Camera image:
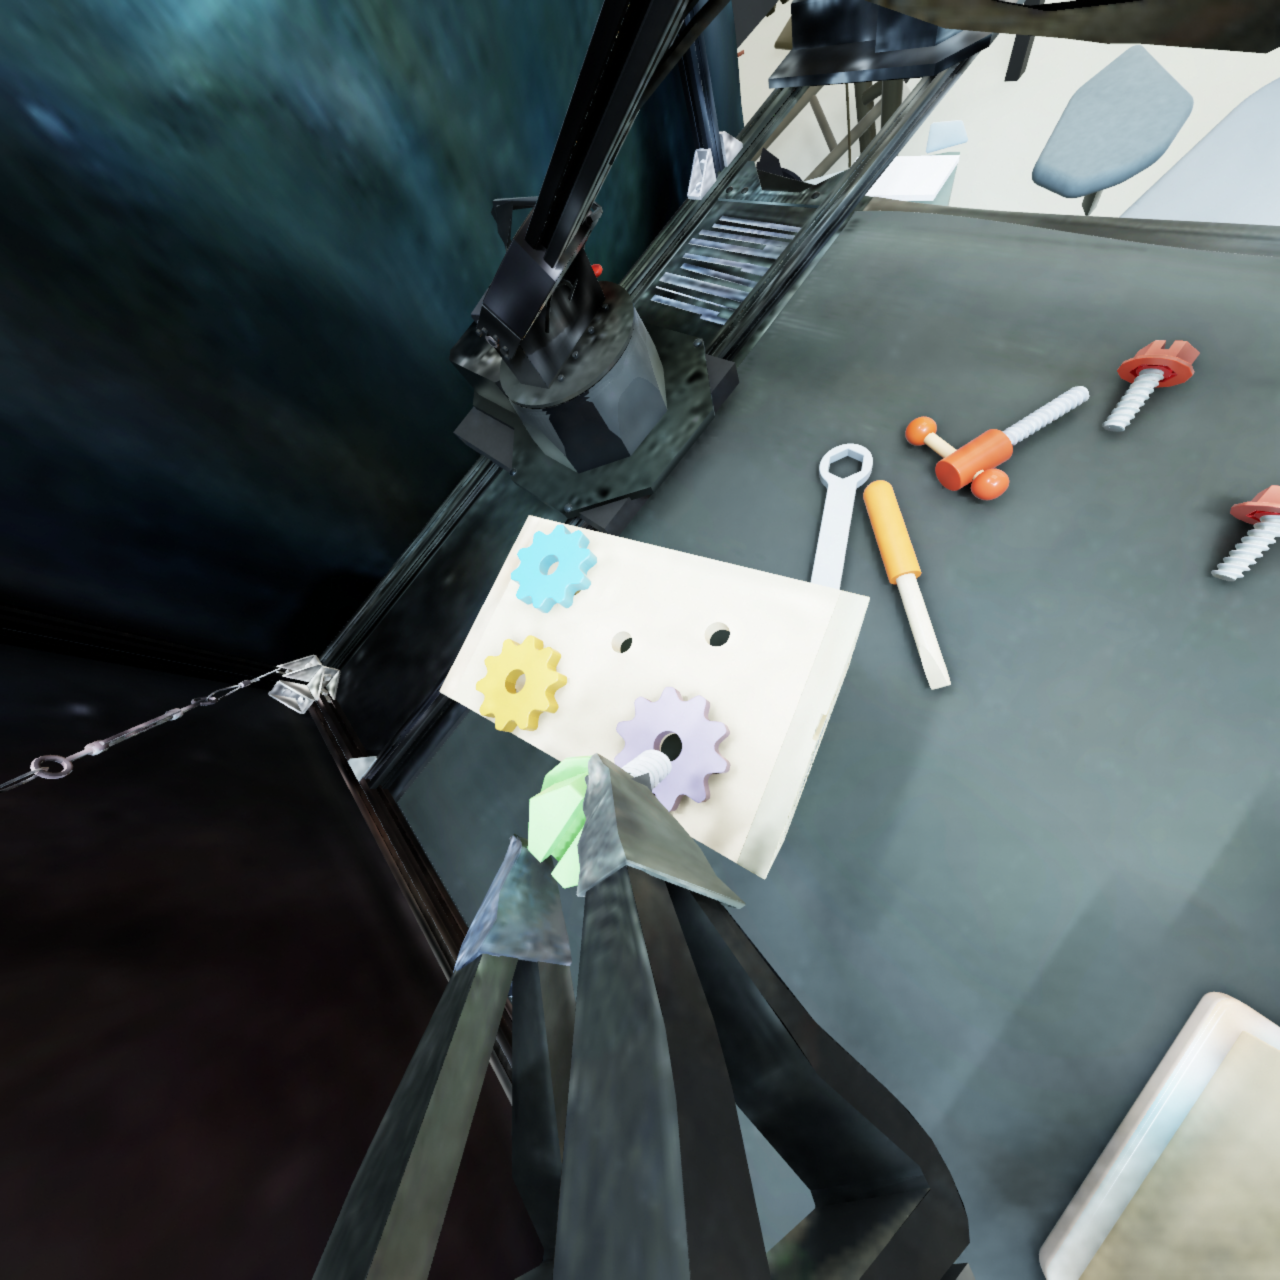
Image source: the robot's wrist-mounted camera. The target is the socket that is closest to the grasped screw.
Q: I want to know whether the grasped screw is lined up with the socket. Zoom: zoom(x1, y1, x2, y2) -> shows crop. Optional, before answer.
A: zoom(590, 690, 720, 820)
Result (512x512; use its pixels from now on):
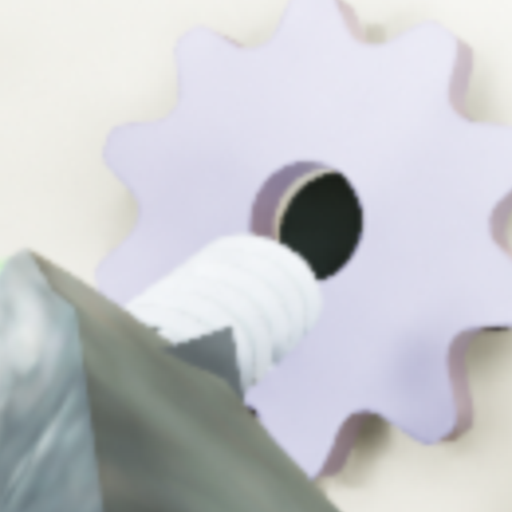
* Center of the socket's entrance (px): (305,221)
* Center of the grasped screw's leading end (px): (269,286)
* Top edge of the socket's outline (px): (316,161)
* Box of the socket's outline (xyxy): [250, 161, 361, 281]
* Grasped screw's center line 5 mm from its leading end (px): (248,303)
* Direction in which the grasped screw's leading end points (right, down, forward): [0.42, -0.06, 0.91]
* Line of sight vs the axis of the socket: 19 deg
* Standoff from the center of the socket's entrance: 28.7 mm
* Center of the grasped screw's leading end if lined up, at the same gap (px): (212,197)
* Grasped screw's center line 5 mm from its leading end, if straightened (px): (251,284)

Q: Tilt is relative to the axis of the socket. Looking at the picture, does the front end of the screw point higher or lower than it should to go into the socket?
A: higher

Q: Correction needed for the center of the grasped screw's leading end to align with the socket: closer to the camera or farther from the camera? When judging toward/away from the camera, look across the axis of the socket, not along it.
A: Farther

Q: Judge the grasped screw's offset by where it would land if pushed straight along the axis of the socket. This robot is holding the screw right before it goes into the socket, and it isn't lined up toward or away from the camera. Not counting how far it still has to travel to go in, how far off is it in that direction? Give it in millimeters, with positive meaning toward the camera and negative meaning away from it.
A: +7.5 mm

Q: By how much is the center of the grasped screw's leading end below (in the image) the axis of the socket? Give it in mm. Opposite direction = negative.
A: 7.2

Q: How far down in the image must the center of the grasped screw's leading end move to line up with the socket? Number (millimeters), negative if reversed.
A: -7.2
